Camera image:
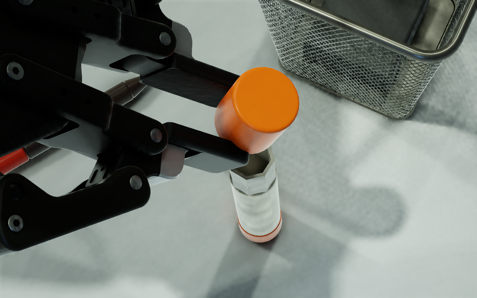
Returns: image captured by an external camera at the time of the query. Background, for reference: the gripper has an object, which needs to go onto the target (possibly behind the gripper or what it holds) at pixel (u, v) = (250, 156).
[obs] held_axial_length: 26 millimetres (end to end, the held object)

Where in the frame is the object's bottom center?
(245, 123)

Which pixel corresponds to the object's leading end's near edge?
(249, 155)

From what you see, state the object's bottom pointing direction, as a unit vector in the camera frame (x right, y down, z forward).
[-0.27, 0.30, 0.91]

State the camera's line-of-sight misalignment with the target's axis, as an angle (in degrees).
19°

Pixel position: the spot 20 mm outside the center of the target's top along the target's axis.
(248, 139)

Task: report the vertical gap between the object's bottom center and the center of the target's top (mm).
38.1 mm

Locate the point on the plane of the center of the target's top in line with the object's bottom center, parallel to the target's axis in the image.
(249, 157)

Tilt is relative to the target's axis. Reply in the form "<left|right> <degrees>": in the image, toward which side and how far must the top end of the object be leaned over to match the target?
left 18

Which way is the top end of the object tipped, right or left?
It's tipped right.

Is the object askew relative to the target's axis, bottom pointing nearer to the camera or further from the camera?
further
